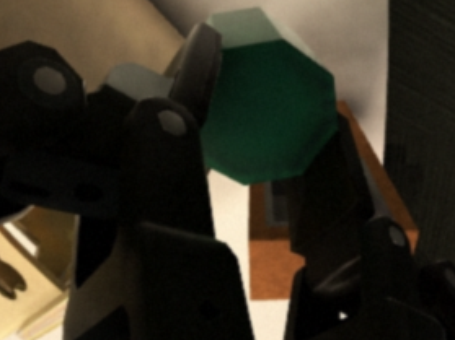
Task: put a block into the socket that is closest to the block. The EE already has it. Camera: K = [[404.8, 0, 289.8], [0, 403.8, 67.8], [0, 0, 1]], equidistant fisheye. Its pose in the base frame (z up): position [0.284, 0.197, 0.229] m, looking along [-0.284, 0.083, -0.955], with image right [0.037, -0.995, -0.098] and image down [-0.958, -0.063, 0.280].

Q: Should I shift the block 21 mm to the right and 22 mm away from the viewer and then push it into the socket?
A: Not yet. Tilt the block's rear end 7° to the right and 5° away from the viewer, pivoting on its leading end. Twist it 7° clockwise, as seen from its rear end. Then make that move, and push it straight in.
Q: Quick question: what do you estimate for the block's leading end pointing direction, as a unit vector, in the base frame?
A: [-0.99, -0.12, -0.10]
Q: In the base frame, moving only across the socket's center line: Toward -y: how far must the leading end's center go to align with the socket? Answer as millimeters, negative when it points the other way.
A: +19
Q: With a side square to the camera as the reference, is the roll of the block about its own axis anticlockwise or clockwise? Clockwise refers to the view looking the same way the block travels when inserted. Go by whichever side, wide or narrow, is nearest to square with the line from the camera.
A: Anticlockwise
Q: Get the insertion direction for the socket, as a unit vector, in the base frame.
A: [-1.00, 0.00, 0.00]
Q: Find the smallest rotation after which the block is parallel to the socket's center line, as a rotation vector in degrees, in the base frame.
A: [0, 5, -7]
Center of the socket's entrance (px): (321,187)
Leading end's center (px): (262,143)
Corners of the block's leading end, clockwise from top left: (227,119), (279,110), (308,174), (239,188)
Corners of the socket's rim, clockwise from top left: (269,161), (358,160), (385,216), (273,221)
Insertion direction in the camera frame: [-0.04, 0.96, 0.28]
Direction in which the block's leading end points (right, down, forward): [0.10, 0.93, 0.36]
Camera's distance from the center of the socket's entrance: 15.7 cm
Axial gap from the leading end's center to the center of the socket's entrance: 29 mm
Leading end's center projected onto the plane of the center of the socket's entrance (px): (262,218)
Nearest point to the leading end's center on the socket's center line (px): (327,118)
